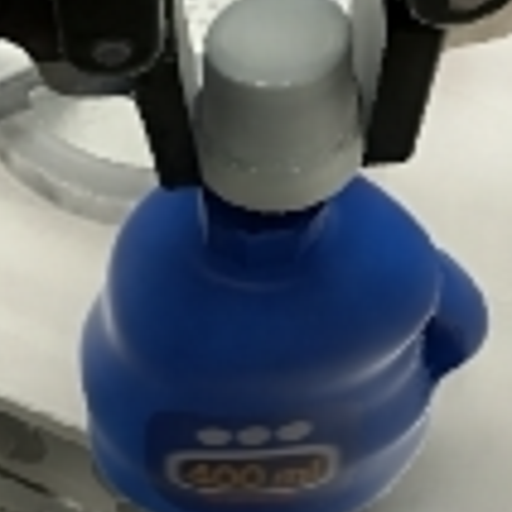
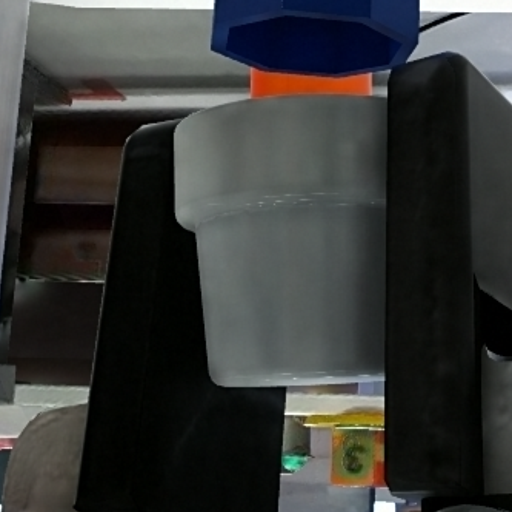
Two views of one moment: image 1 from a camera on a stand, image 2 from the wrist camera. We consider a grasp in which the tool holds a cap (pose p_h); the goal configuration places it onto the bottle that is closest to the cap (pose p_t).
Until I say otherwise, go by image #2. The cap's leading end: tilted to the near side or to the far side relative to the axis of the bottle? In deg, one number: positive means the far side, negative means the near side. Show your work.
Leading end at (307, 126)
20 mm back along its center line: (314, 340)
If it were straight, that would be at (297, 340)
The difference has a component of 0.4 px to the far side
At about 0.89 px/mm, that's 0.4 / 0.89 = 0.4 mm
Its rear end leans asin(0.4 / 20) = 1° that way, so its leading end points to the near side
Answer: -1

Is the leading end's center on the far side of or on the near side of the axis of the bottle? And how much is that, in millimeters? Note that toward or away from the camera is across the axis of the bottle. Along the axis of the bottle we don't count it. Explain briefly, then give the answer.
Image #2: leading end at (307, 126), bottle at (312, 47)
Image #1: leading end at (277, 147), bottle at (262, 189)
Let g be the gap along the axis, d the offset away from image #2's camera, and s the offset to the right in image #2
s ≈ -0.1 mm
In image #2 it looks 7.4 mm out along the axis: 0.95 g + 0.32 d = 7.4
In image #1 it looks 6.5 mm out along the axis: 0.57 g + 0.75 d + 0.33 s = 6.5
Solving: g = 6.5 mm, d = 3.8 mm
Answer: 3.8 mm to the far side

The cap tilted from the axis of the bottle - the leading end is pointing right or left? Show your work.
Leading end at (307, 126)
20 mm back along its center line: (314, 340)
If it were straight, that would be at (297, 340)
The difference has a component of 17.0 px right
At about 11.04 px/mm, that's 17.0 / 11.04 = 1.5 mm
Its rear end leans asin(1.5 / 20) = 4° that way, so its leading end points left
Answer: left
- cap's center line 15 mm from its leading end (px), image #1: (278, 78)
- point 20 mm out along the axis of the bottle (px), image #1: (269, 108)
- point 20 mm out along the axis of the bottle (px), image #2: (302, 262)
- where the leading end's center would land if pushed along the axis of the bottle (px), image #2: (310, 60)
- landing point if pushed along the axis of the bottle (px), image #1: (274, 172)
